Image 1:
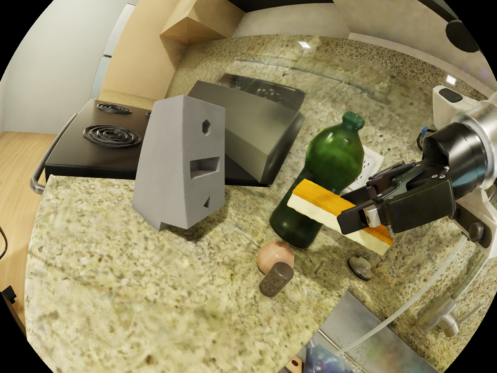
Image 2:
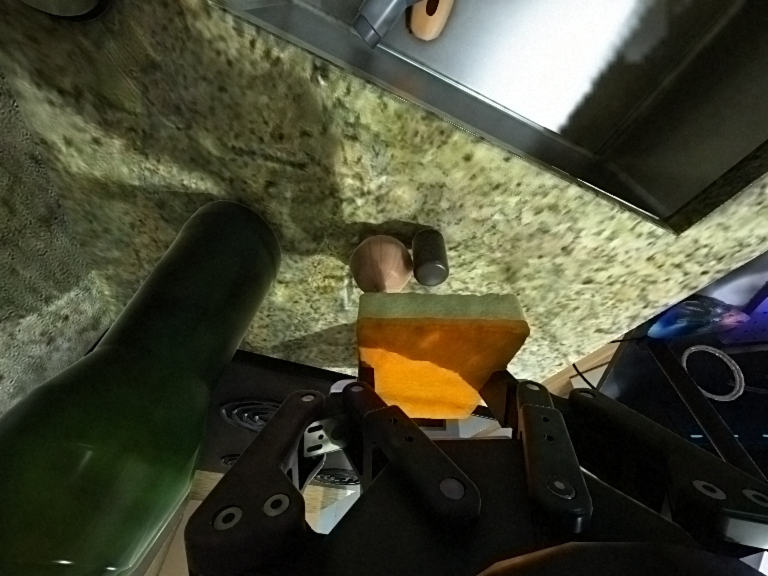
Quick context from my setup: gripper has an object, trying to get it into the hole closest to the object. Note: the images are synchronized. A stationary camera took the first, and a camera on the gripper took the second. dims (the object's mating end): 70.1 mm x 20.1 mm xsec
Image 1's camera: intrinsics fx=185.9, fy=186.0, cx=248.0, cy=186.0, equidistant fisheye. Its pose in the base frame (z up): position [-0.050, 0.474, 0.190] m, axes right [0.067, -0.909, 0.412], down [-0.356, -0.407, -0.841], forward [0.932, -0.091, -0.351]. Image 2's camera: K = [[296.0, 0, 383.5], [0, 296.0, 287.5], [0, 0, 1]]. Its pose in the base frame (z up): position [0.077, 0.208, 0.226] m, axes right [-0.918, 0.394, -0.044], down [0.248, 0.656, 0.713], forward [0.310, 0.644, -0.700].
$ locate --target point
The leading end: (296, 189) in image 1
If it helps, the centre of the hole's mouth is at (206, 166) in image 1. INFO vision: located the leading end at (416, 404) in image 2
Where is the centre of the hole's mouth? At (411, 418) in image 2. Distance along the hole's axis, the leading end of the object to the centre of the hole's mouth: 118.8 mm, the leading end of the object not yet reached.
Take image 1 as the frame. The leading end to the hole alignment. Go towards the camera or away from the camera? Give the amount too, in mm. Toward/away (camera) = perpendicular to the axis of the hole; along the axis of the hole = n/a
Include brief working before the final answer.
Leading end at (296, 189), hole at (206, 166)
Gap along the axis ≈ 118.8 mm
Pushed straight in, it lands at (204, 179)
Its miss has a component of 0.9 px towards the camera
Scale that way ≈ 0.4 px/mm
Offset = 0.9 / 0.4 = 2.2 mm
Answer: Away, 2.2 mm
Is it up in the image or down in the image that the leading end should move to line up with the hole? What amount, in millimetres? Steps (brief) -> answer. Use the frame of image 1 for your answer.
Leading end at (296, 189), hole at (206, 166)
Gap along the axis ≈ 118.8 mm
Pushed straight in, it lands at (204, 179)
Its miss has a component of 13.3 px down in the image
Scale that way ≈ 0.75 px/mm
Offset = 13.3 / 0.75 = 17.7 mm
Answer: Up, 17.7 mm
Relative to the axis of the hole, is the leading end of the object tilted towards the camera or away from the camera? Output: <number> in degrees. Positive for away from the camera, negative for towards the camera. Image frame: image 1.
+2
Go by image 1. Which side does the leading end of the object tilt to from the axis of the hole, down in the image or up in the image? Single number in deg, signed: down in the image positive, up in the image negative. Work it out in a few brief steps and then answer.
Leading end at (296, 189)
50 mm back along its center line: (335, 209)
If it were straight, that would be at (340, 194)
The difference has a component of 16.2 px down in the image
At about 0.91 px/mm, that's 16.2 / 0.91 = 17.8 mm
Its rear end leans asin(17.8 / 50) = 21° that way, so its leading end points up in the image
Answer: -21
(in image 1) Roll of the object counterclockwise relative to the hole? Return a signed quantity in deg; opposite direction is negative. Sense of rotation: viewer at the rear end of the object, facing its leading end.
0
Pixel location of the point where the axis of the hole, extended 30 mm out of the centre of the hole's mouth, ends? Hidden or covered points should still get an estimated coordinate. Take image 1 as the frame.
(226, 168)
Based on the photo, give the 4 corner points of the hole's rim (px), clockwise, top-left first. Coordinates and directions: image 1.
(189, 160), (219, 156), (219, 171), (190, 180)
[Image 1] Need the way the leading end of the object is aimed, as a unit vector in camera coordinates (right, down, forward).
[-0.83, -0.45, 0.32]
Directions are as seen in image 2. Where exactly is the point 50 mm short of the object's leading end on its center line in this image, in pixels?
(424, 375)
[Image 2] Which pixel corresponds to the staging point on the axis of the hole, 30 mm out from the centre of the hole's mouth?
(410, 420)
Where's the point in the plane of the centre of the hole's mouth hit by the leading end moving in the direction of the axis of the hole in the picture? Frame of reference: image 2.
(415, 401)
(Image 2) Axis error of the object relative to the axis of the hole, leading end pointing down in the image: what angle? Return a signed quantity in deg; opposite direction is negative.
+20
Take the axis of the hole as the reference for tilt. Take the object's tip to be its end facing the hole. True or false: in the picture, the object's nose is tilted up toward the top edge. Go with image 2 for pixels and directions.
False
